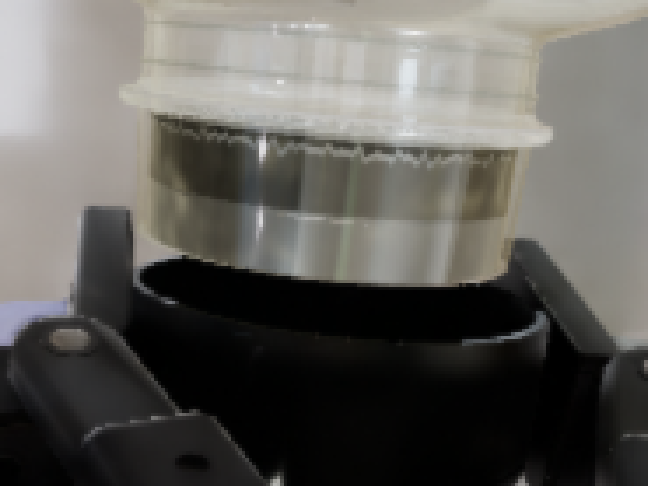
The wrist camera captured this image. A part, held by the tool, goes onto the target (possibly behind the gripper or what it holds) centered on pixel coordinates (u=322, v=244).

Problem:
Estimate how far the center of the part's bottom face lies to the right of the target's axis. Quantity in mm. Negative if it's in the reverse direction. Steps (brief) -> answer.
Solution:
Leading end at (338, 291), target at (322, 244)
Gap along the axis ≈ 5.2 mm
Pushed straight on, it lands at (343, 250)
Its miss has a component of 21.6 px to the right
Scale that way ≈ 7.74 px/mm
Offset = 21.6 / 7.74 = 2.8 mm
Answer: 2.8
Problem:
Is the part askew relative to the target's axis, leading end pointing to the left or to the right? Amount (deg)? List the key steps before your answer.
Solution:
Leading end at (338, 291)
20 mm back along its center line: (320, 439)
If it were straight, that would be at (319, 438)
The difference has a component of 0.9 px to the right
At about 7.55 px/mm, that's 0.9 / 7.55 = 0.1 mm
Its tail end leans asin(0.1 / 20) = 0° that way
Answer: 0°
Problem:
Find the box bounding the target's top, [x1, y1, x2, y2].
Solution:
[136, 211, 506, 287]
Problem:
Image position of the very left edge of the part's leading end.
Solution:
(129, 268)
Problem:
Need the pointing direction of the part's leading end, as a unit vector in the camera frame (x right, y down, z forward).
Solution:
[0.07, -0.99, -0.12]
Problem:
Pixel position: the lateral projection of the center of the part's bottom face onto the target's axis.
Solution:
(317, 283)
